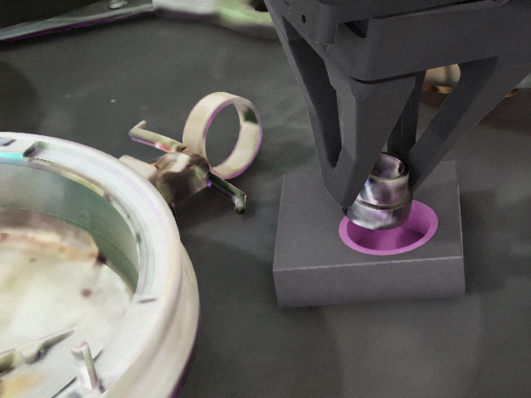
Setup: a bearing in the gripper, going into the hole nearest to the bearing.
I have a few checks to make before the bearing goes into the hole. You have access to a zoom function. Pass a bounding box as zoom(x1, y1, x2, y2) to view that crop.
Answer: zoom(270, 90, 490, 310)
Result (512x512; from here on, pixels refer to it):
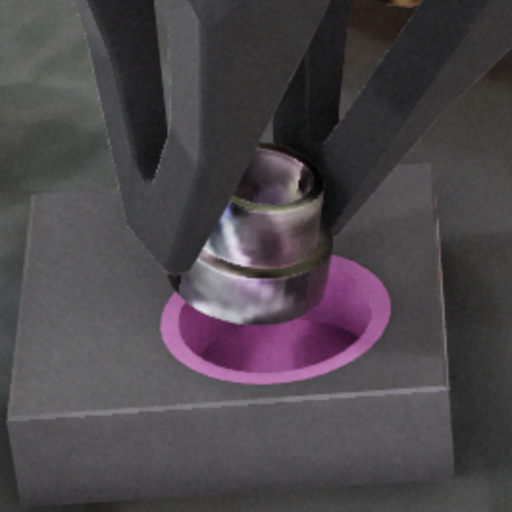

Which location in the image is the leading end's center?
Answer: (245, 278)

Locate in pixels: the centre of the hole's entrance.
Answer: (275, 314)

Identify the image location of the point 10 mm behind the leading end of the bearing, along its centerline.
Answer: (254, 224)

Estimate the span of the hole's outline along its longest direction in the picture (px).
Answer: 194 px

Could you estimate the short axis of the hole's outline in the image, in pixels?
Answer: 111 px

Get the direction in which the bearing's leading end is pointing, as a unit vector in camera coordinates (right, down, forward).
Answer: [-0.09, 0.81, 0.58]

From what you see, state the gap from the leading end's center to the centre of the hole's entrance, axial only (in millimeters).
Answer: 6.2 mm

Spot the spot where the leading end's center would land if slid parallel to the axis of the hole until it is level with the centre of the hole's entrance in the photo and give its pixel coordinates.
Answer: (249, 311)

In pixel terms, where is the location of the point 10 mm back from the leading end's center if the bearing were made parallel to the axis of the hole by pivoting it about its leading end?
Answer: (239, 223)

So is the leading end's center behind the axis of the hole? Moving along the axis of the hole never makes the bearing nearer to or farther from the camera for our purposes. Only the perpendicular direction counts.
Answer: Yes

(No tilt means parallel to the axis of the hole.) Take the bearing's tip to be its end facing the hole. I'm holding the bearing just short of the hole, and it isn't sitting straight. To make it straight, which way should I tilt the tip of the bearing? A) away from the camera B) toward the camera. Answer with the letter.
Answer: B

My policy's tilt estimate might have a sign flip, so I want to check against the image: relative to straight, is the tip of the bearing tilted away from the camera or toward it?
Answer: The tip is tilted away from the camera.

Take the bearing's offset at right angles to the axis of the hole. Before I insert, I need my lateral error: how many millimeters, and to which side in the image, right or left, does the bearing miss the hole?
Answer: 3.7 mm, left

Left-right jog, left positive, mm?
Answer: -3.7 mm

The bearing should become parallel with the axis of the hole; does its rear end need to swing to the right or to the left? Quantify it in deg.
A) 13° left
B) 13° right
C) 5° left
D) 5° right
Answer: A

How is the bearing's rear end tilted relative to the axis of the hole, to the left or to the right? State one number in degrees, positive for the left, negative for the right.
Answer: -13
